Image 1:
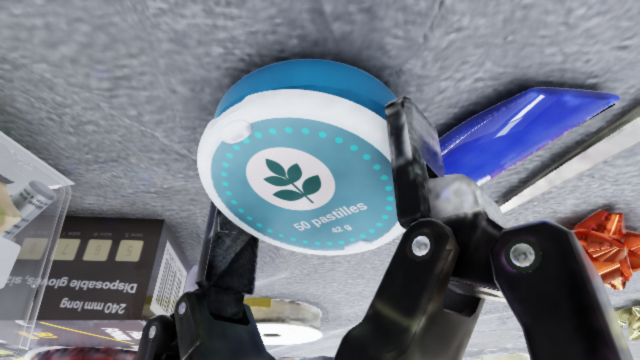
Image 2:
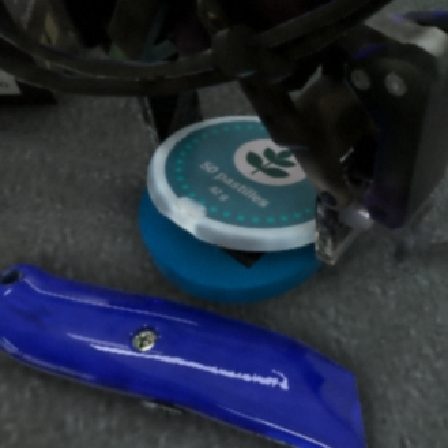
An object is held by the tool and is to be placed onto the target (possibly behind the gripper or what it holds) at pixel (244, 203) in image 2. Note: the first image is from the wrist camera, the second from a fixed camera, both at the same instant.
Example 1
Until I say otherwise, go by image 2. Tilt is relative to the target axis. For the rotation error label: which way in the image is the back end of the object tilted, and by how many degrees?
Right, 7°
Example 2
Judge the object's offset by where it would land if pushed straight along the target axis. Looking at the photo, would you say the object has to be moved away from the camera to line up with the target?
No
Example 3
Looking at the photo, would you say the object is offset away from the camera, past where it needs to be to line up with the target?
Yes
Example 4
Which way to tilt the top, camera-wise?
Toward the camera.
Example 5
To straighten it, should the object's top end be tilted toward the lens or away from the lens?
Toward the lens, 10 degrees.
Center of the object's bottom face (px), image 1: (308, 184)
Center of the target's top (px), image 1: (310, 164)
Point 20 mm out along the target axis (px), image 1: (309, 209)
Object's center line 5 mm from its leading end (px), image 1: (305, 195)
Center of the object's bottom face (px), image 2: (258, 179)
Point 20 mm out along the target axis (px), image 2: (241, 171)
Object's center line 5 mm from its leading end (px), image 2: (259, 169)
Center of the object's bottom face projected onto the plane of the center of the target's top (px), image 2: (259, 201)
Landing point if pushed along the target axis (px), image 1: (308, 154)
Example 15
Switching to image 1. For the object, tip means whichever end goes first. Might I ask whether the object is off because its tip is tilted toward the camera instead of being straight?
No
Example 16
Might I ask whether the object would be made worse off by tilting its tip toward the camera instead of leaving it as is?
No
